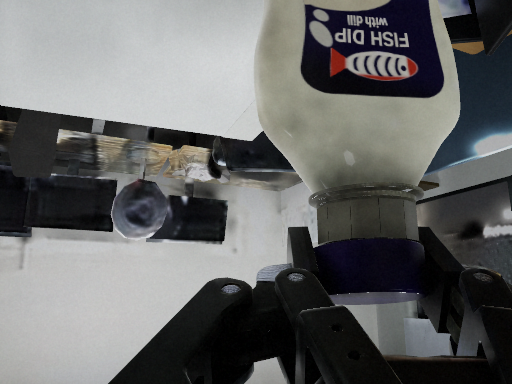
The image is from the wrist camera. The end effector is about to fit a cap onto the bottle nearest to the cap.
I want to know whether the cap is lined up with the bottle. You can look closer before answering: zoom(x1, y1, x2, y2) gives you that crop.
zoom(270, 140, 500, 370)
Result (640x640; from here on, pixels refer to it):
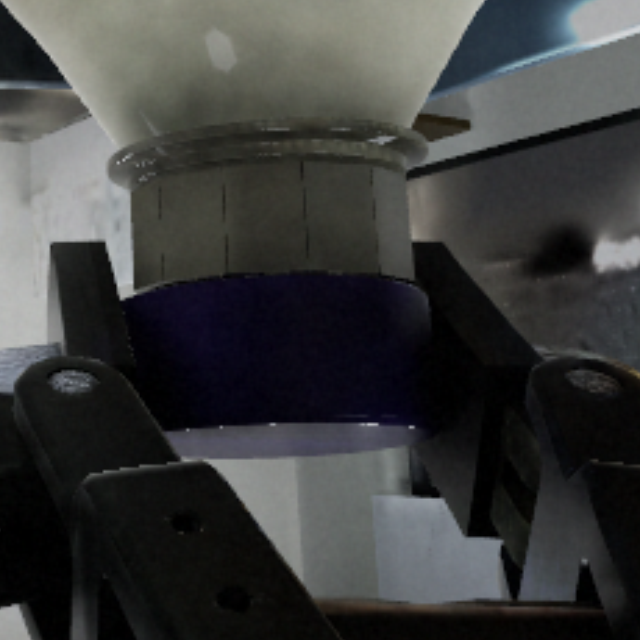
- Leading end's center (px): [258, 308]
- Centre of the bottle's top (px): [271, 291]
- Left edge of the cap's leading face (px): [98, 316]
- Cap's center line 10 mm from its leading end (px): [264, 387]
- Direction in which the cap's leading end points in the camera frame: [0.00, -0.94, 0.34]
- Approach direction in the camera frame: [0.00, -0.97, 0.24]
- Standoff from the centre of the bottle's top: 2.3 mm
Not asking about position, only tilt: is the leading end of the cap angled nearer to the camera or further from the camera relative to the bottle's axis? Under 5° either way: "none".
Further
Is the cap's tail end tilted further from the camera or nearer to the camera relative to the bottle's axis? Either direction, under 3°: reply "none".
Nearer
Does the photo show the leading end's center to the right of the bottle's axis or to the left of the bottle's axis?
Left
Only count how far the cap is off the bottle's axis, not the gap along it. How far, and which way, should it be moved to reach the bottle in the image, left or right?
1.8 mm right
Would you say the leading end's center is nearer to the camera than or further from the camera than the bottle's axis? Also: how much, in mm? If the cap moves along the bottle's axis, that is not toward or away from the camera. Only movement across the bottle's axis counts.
Unclear from this view: somewhere between 10.0 mm nearer and 3.0 mm further. A closer look or another angle would help.
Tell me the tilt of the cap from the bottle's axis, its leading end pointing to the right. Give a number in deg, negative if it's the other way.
-1
